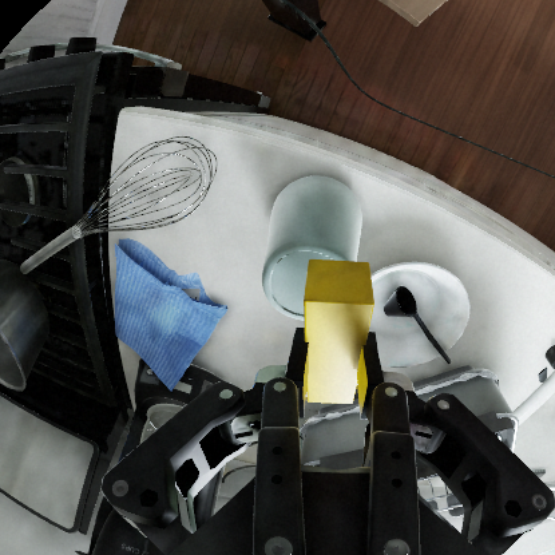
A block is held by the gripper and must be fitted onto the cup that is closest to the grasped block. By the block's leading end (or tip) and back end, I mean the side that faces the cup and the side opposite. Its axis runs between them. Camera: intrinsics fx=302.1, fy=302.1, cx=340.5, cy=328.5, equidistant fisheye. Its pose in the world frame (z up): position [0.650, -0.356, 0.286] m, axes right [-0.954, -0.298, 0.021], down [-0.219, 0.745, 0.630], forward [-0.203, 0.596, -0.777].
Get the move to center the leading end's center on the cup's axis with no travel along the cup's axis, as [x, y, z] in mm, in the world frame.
[16.5, 0.8, 0.0]

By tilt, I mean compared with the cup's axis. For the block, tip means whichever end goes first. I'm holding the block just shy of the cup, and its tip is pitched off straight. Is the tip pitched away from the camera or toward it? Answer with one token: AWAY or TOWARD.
TOWARD

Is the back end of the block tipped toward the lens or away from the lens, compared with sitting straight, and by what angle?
Away from the lens, 10°

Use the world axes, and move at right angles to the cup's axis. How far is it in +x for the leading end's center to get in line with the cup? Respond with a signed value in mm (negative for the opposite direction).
+16.5

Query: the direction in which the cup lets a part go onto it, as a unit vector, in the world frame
[0.00, 0.00, -1.00]
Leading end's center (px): (333, 322)
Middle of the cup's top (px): (307, 284)
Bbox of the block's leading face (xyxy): [308, 257, 369, 366]
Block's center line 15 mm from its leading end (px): (333, 344)
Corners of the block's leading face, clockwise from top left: (308, 257), (369, 261), (351, 366), (309, 365)
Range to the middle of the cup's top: 18.5 cm
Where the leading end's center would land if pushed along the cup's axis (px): (333, 290)
